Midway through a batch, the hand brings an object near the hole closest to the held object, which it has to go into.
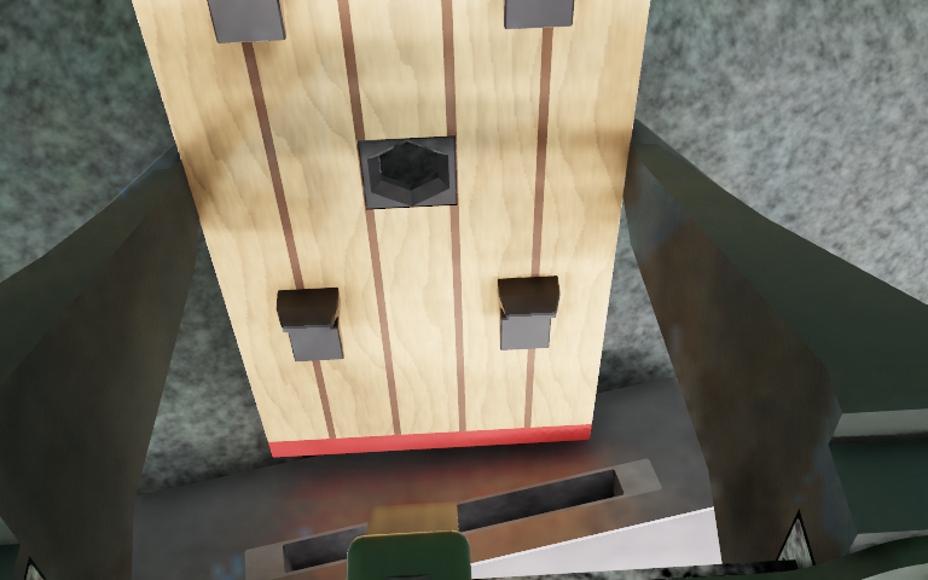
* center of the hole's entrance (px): (453, 519)
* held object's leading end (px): (431, 439)
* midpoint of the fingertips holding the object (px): (408, 153)
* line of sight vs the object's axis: 32 degrees
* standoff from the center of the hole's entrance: 6 mm
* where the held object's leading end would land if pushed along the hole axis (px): (434, 456)

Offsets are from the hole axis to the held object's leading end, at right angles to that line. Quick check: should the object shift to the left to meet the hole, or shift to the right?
It should shift to the right.

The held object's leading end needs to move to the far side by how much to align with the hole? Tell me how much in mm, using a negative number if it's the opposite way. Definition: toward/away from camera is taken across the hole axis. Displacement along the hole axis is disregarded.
-20

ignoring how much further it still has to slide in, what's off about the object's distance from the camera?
it's too far

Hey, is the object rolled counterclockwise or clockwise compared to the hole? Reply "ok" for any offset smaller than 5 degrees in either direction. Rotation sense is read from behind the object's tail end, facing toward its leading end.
clockwise

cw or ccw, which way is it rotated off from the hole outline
cw

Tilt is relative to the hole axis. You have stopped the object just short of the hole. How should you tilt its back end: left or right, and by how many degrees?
Left, 3°

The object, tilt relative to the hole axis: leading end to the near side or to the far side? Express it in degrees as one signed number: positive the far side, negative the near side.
12

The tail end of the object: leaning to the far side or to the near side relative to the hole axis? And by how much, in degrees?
12 degrees to the near side
